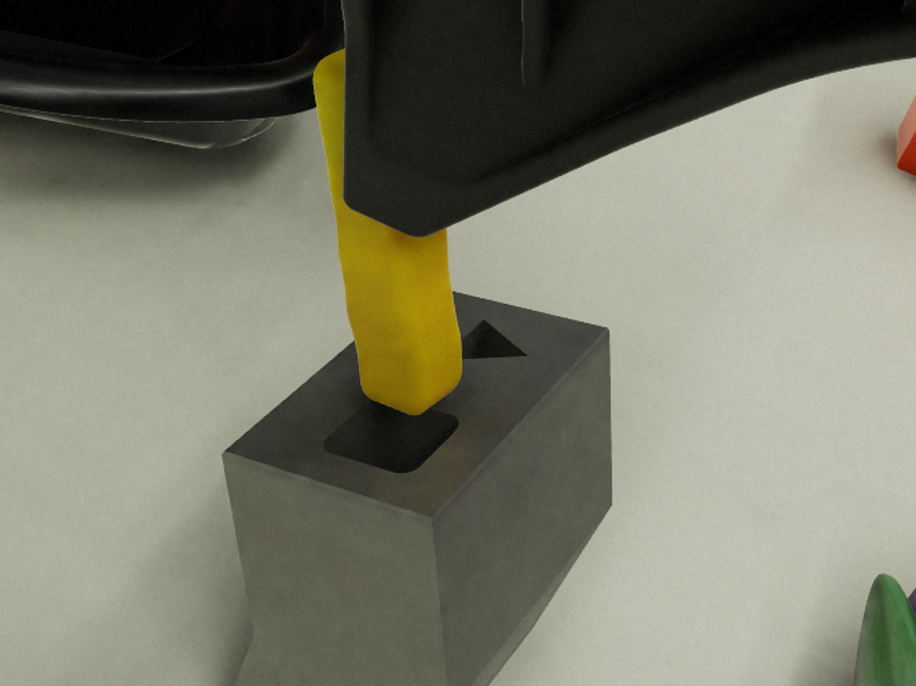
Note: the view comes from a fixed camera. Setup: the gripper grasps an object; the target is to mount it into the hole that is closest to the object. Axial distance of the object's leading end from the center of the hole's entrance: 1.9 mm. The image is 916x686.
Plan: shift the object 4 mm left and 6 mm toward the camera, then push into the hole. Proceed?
Not yet. Roll the object 7° counterclockwise, as seen from its back end. Then make that move, and push it straight in.

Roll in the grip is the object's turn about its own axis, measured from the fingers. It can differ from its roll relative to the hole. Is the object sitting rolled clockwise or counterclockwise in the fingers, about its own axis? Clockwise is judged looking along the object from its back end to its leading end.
Clockwise
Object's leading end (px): (412, 395)
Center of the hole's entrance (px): (391, 433)
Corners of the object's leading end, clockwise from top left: (361, 402), (406, 368), (464, 389), (418, 424)
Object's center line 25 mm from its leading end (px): (394, 245)
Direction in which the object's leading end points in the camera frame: [0.08, 0.85, 0.52]
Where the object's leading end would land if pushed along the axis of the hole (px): (413, 406)
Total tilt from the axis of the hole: 1°
